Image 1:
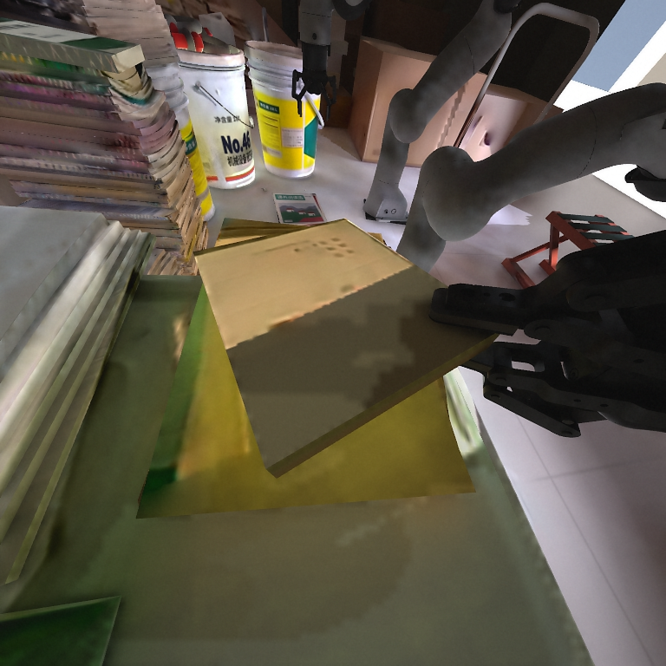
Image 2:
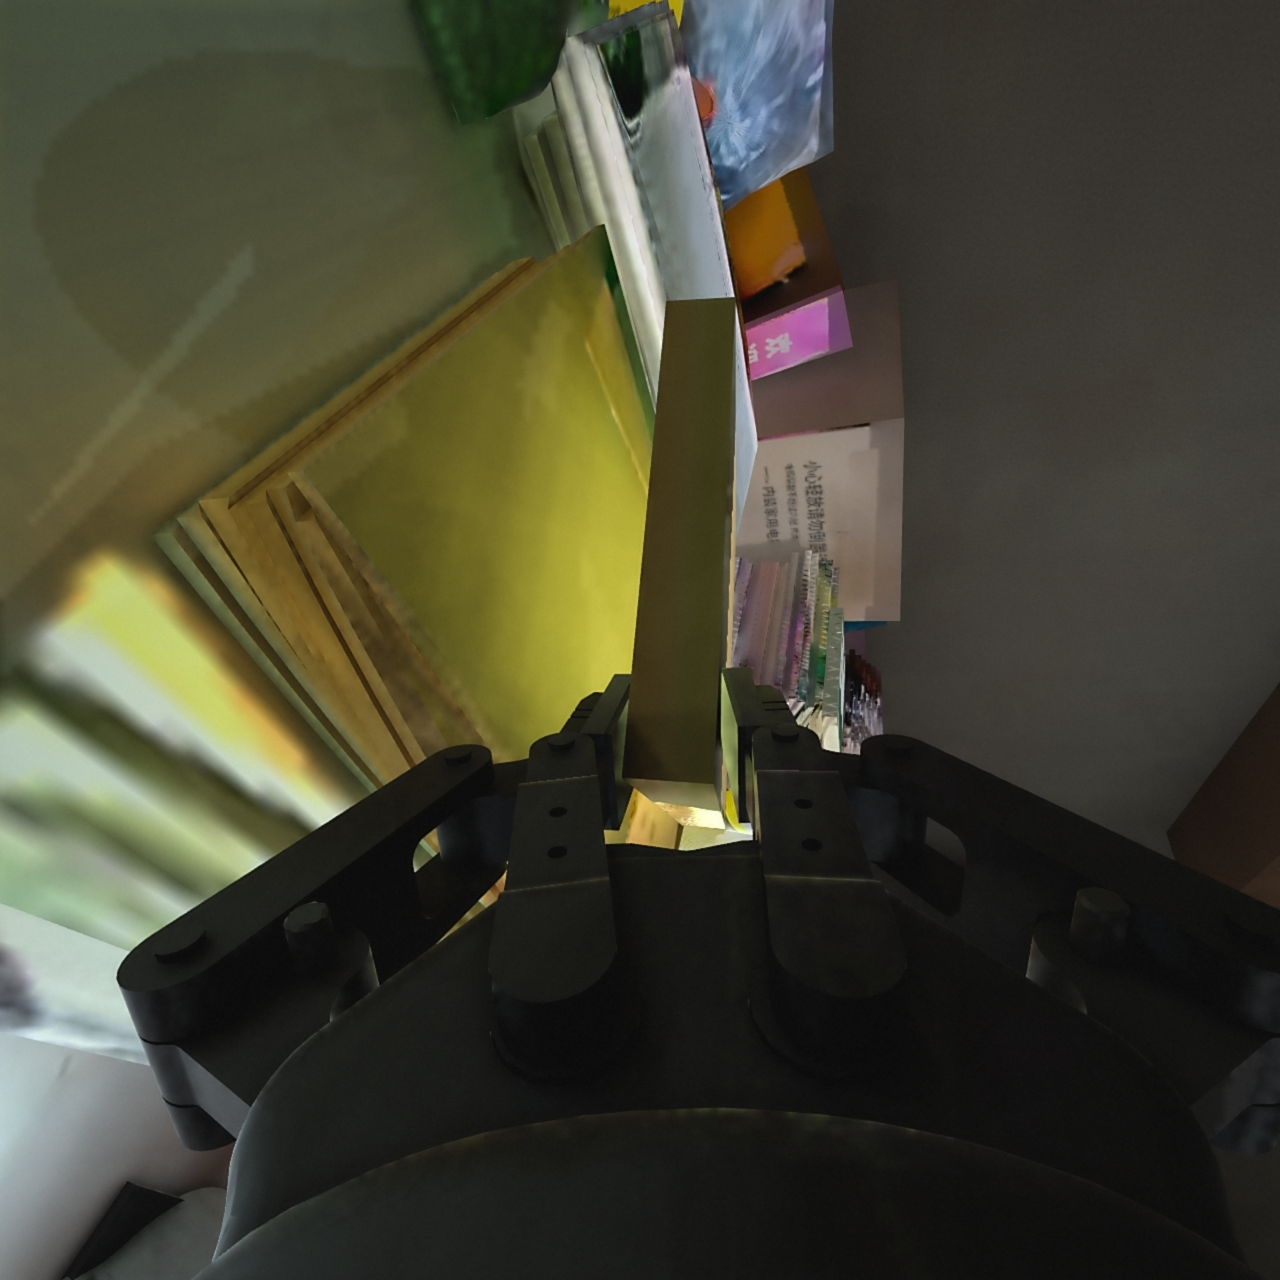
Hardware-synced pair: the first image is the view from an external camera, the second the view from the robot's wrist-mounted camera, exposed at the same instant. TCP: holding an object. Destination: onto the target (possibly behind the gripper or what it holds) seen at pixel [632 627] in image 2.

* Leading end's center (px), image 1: (324, 304)
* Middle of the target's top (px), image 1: (312, 313)
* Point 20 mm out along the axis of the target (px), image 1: (313, 296)
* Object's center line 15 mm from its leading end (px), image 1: (323, 287)
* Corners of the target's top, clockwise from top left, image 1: (223, 217), (384, 231), (475, 490), (115, 535)
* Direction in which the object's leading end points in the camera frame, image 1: [-0.01, 0.67, 0.75]
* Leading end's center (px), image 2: (676, 623)
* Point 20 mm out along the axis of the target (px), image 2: (681, 627)
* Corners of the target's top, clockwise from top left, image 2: (304, 475), (605, 203), (720, 668), (654, 971)
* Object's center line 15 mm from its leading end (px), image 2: (718, 624)
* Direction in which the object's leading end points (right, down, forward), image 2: [-0.99, -0.03, 0.16]
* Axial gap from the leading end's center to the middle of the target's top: 22 mm
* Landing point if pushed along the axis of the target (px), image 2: (621, 623)
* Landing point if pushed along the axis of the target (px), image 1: (321, 322)
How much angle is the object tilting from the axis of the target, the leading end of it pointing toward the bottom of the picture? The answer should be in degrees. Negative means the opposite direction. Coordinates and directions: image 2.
-2
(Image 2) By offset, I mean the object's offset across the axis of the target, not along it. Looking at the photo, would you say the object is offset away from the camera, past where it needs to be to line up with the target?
No
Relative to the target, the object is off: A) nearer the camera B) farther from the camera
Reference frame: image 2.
A
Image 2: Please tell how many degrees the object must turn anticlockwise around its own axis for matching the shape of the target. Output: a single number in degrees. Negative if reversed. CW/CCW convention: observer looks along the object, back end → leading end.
-25
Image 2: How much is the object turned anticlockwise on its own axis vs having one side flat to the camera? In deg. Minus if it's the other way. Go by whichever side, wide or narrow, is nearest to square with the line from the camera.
-21
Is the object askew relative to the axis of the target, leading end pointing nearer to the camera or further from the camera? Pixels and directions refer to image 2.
Nearer
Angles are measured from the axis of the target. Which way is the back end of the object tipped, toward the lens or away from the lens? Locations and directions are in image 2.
Away from the lens
